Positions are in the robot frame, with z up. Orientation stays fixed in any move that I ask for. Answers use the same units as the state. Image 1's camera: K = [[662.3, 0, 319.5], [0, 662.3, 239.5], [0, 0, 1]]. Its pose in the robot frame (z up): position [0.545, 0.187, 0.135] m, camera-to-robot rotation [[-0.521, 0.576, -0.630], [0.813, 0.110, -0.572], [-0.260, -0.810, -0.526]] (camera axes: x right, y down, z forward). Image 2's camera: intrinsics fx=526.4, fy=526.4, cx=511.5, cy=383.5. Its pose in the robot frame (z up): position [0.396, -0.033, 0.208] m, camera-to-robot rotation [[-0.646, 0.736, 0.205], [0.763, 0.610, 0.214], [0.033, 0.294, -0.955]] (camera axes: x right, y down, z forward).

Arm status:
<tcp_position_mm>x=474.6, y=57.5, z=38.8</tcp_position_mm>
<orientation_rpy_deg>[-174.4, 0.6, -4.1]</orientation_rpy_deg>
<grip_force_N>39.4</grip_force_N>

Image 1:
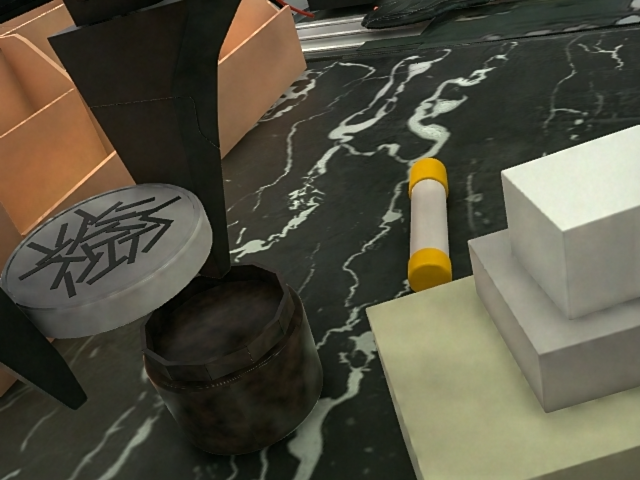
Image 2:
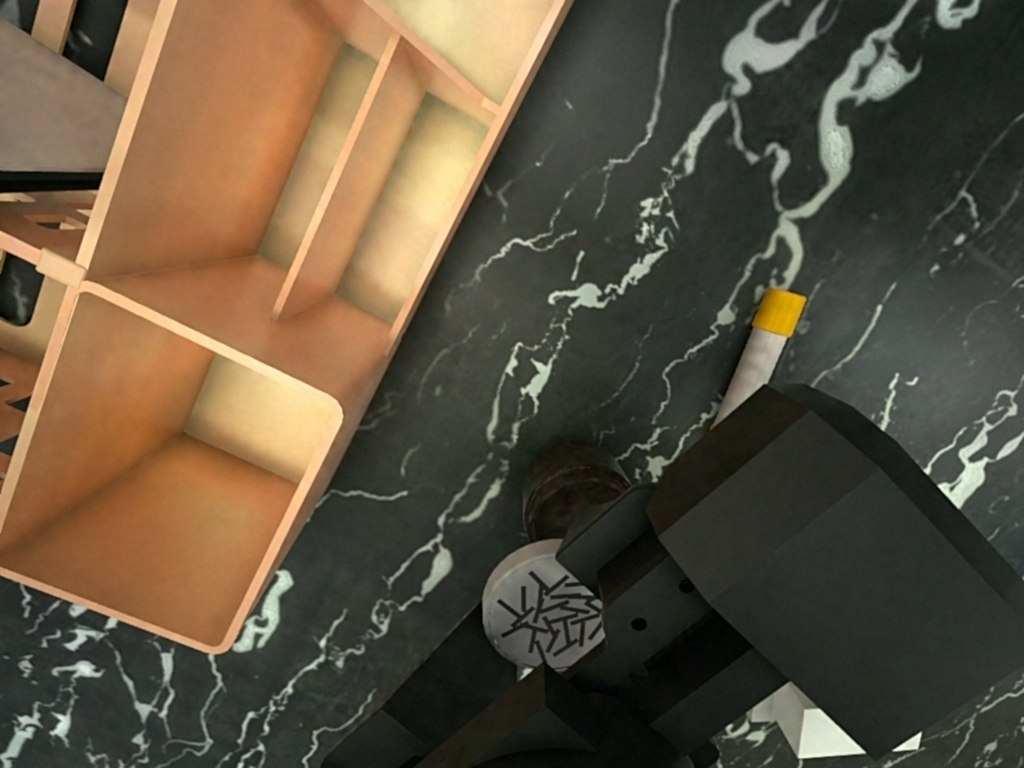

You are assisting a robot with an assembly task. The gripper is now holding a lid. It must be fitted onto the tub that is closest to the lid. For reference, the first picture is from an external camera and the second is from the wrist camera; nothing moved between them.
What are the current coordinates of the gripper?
x=474.6, y=57.5, z=38.8
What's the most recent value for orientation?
[-174.4, 0.6, -4.1]
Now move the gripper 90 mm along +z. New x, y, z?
x=474.6, y=57.5, z=128.8
